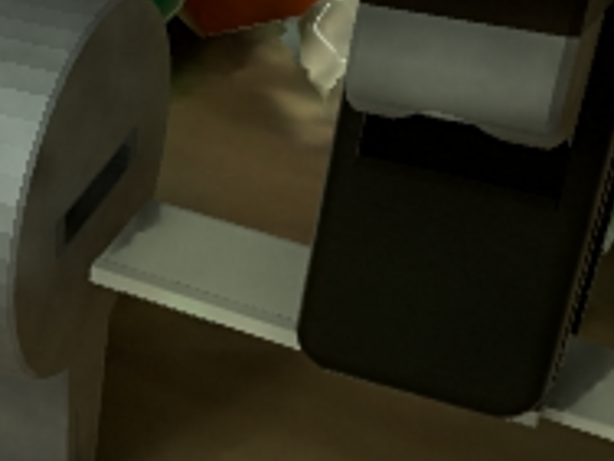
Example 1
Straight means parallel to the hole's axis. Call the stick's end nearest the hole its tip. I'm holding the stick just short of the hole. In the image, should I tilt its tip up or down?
Down
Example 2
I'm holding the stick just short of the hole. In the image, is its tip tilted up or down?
Up
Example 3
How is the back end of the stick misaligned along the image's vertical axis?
Tilted down
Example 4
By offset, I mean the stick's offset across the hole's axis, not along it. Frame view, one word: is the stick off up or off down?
down
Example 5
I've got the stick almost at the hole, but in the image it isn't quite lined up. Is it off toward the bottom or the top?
bottom
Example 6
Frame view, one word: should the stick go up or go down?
up
